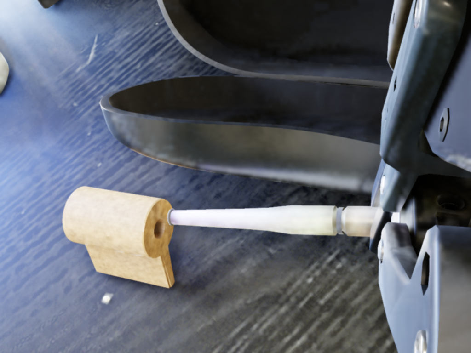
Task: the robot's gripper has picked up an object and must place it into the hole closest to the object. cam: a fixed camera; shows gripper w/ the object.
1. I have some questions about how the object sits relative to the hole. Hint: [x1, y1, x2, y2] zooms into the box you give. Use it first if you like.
[110, 130, 260, 280]
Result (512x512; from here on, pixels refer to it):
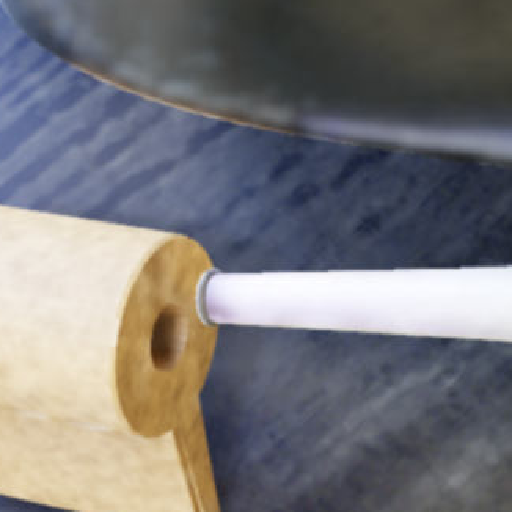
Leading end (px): (209, 297)
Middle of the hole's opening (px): (169, 337)
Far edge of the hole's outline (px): (186, 340)
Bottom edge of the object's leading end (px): (207, 327)
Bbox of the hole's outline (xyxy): [150, 301, 187, 372]
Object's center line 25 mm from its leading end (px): (431, 302)
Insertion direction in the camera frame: [-0.92, -0.13, 0.37]
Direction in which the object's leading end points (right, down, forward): [-0.93, 0.01, 0.37]
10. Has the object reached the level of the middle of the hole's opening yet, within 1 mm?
No
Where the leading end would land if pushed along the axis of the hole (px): (127, 283)
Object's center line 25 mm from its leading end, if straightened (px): (429, 336)
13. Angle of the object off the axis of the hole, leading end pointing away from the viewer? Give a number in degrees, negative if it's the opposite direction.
+1
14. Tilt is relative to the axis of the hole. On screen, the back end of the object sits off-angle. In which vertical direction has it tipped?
Up
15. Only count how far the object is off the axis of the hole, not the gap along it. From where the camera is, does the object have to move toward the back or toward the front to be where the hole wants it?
back
